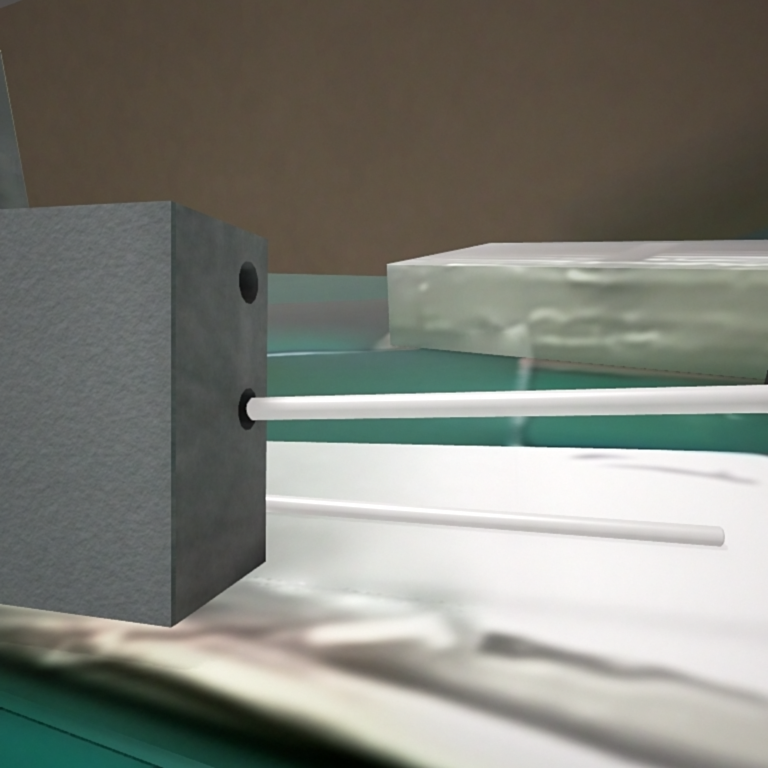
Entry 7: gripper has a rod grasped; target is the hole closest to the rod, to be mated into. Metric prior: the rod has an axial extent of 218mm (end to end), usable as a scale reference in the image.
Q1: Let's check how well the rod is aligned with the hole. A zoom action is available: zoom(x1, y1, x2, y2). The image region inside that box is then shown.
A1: zoom(130, 280, 330, 480)
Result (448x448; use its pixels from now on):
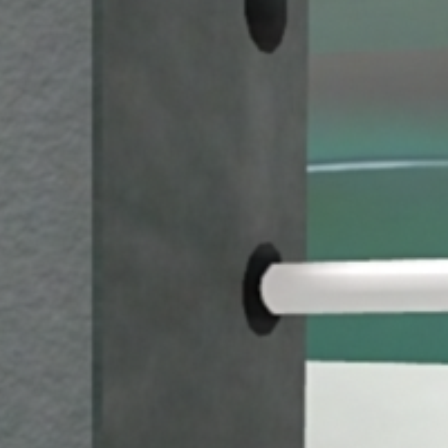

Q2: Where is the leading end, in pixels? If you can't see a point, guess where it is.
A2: [270, 288]

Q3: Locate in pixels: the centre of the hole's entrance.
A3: [264, 289]

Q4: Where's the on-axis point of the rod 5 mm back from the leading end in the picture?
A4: [318, 287]

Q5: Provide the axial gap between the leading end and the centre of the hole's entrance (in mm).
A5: 2.9

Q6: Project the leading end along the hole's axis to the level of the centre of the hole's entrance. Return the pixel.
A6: [242, 287]

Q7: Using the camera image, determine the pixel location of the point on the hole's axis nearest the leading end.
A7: [291, 290]

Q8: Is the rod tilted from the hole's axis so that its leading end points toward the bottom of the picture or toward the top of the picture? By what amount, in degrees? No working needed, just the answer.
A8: 3° down

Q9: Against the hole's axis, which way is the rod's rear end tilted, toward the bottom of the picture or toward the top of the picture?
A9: Up

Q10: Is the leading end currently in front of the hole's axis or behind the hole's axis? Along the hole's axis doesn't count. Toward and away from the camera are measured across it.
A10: In front

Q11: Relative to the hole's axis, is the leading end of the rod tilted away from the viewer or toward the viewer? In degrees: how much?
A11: 2° away
